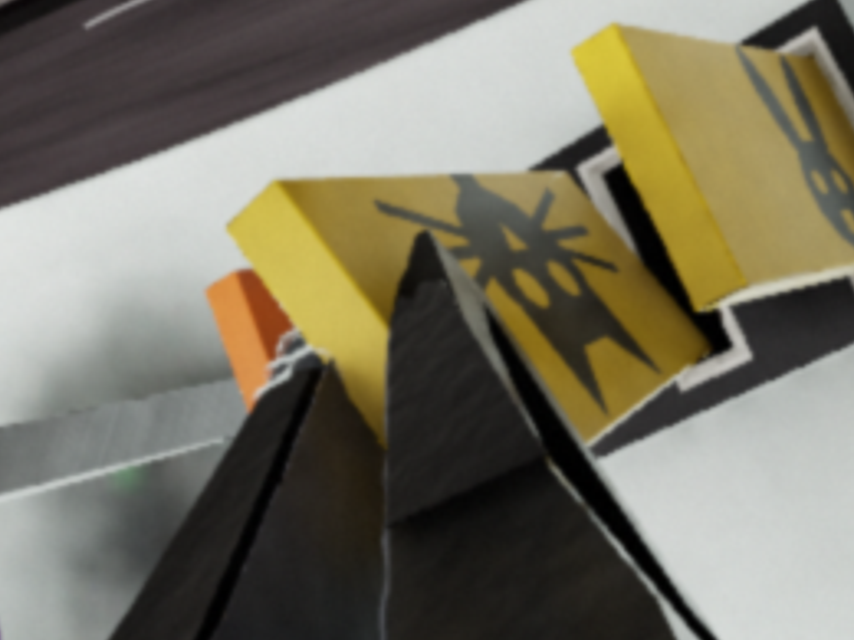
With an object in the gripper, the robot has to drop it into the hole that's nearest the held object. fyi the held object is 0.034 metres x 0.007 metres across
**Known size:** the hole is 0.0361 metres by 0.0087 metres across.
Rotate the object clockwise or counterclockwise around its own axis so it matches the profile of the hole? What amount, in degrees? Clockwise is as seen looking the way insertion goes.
13° clockwise

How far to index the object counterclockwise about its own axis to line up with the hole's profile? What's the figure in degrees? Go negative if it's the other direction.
-13

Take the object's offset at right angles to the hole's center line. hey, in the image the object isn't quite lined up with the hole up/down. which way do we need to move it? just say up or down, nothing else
up

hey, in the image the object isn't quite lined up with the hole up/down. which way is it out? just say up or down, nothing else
down

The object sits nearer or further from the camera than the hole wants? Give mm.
Nearer, 5.0 mm.

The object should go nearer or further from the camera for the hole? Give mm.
Further, 5.0 mm.

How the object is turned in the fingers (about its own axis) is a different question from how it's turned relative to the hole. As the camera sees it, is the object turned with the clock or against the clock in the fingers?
against

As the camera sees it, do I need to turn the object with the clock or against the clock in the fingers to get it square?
with

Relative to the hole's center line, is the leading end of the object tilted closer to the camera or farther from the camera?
farther

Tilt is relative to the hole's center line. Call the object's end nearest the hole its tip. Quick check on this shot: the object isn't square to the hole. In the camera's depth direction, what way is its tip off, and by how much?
Away from the camera, 13°

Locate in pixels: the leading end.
(619, 271)

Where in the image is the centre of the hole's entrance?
(661, 258)

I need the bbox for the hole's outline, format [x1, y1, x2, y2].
[588, 144, 739, 376]

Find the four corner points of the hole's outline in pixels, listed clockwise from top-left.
(588, 172), (636, 144), (739, 351), (686, 376)

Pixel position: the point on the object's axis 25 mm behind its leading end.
(574, 285)

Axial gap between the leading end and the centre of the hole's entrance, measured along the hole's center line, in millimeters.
25.6 mm

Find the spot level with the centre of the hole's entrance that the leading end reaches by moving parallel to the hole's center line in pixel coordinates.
(689, 259)

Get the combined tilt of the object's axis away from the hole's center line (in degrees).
13
